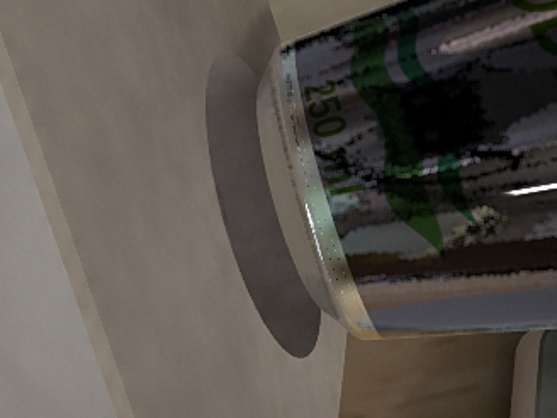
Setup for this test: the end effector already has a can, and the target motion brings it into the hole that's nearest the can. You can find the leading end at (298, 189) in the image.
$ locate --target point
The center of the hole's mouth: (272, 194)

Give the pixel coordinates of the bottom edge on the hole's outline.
(313, 348)

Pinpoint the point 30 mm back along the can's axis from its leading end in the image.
(494, 146)

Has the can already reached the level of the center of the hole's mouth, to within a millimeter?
no

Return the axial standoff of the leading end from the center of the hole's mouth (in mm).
3.7 mm

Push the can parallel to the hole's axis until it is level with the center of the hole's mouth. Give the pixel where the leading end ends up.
(279, 193)

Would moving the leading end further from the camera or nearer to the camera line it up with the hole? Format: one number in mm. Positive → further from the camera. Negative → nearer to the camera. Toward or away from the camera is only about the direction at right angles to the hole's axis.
-4.5

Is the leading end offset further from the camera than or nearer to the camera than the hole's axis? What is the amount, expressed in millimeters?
further, 4.5 mm

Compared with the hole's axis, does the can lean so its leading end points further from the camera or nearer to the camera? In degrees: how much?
nearer, 1°

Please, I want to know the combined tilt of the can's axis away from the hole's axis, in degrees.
1°

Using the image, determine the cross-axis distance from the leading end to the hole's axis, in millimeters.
4.5 mm
